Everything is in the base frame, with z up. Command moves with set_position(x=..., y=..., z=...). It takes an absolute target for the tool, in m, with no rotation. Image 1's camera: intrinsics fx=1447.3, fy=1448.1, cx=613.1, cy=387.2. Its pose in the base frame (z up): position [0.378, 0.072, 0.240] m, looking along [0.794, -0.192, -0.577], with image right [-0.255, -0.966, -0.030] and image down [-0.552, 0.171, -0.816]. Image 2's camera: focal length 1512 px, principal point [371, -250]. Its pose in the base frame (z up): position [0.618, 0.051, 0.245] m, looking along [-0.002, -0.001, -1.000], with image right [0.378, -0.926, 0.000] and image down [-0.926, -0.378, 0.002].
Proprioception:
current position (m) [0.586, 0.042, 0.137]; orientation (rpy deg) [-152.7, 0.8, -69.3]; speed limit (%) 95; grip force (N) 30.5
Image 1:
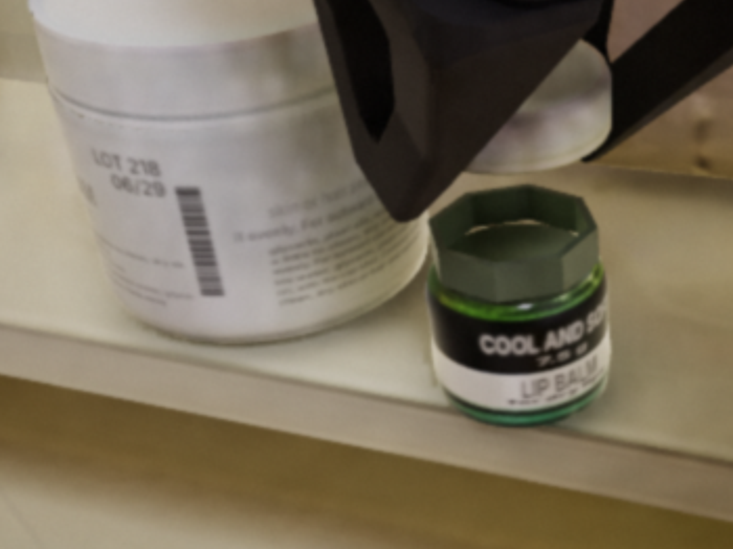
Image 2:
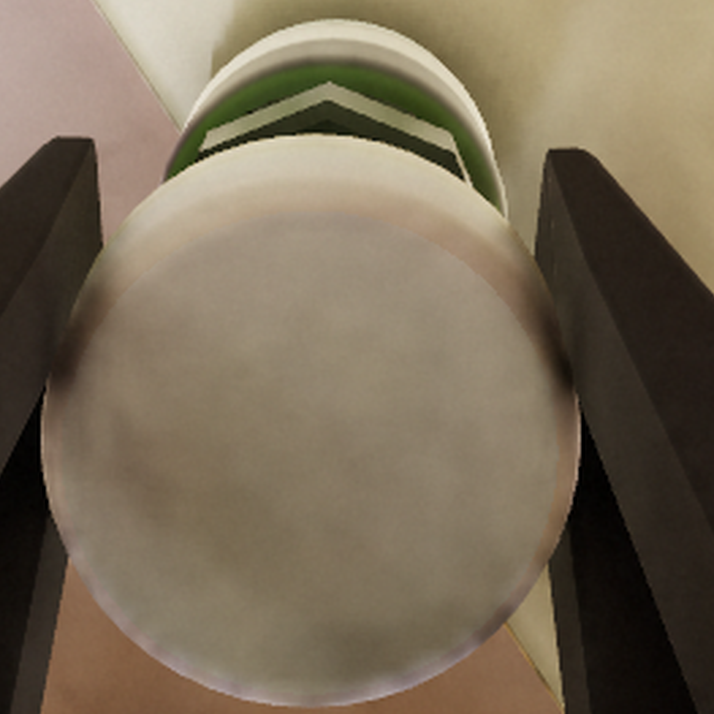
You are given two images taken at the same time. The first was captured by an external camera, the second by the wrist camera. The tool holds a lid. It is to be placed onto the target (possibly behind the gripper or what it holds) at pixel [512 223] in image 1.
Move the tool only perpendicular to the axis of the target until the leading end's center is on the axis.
set_position(x=0.586, y=0.042, z=0.137)
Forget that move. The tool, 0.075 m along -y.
set_position(x=0.586, y=-0.033, z=0.137)
